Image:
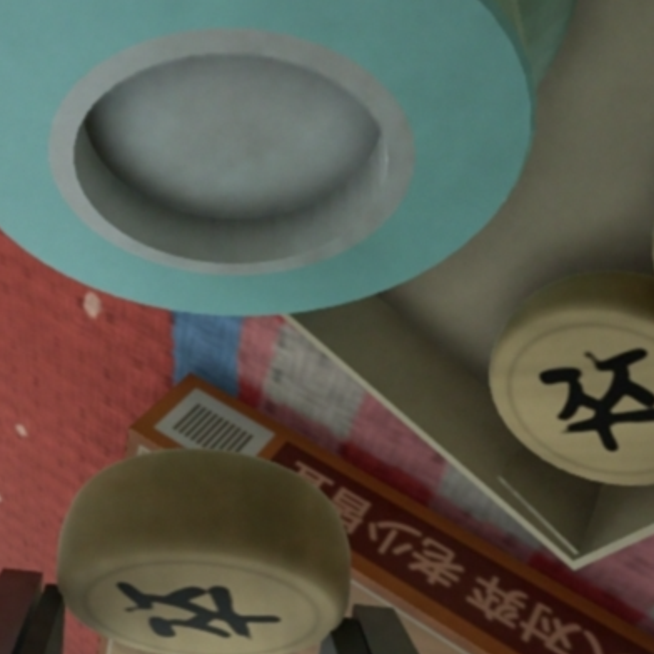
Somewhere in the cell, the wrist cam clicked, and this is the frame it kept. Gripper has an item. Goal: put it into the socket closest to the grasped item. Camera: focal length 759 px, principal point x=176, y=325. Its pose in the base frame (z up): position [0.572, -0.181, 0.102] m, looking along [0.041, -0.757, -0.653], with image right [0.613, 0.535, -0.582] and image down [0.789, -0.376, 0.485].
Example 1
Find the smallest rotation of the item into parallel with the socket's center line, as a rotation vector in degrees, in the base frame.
[8, 8, -7]
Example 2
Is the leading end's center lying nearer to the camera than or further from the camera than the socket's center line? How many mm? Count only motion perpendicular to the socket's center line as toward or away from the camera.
Further, 20.4 mm
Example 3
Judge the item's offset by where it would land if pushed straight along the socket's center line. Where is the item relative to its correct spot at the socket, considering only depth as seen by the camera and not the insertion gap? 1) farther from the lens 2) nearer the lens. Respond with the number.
1
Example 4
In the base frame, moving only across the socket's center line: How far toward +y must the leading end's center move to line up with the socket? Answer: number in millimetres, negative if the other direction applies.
17.2
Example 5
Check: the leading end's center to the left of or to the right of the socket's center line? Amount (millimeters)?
Left, 0.3 mm
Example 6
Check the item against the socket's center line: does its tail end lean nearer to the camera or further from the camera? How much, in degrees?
Nearer, 13 degrees
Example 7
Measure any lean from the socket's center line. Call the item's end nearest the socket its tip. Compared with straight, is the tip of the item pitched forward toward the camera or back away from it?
The tip is pitched back away from the camera.
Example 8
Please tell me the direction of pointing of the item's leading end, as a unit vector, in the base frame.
[-0.50, -0.18, -0.84]
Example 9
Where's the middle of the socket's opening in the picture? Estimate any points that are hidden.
x=227, y=176
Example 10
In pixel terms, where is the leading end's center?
x=206, y=510
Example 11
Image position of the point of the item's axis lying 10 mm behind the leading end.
x=200, y=605
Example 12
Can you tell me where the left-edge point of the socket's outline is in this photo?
x=74, y=170
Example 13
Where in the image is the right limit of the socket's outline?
x=384, y=184
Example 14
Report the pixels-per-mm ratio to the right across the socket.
10.1
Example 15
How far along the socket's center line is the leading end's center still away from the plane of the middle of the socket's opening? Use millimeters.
27.7 mm
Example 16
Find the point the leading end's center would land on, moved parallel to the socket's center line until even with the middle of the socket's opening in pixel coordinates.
x=218, y=286
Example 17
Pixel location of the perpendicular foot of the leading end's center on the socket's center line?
x=213, y=441
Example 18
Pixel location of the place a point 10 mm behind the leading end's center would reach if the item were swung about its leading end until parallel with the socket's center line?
x=200, y=611
